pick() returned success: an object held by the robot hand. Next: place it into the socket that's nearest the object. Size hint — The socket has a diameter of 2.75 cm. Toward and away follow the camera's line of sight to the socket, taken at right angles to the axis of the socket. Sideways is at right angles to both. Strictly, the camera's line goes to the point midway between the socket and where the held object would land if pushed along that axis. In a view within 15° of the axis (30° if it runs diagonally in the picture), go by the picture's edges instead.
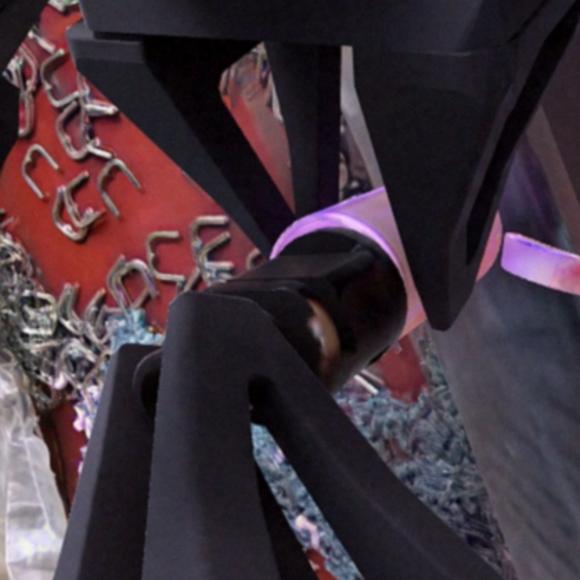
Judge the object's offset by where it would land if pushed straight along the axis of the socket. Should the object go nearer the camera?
No
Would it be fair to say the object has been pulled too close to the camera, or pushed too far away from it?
pulled
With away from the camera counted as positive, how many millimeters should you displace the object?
4.2 mm
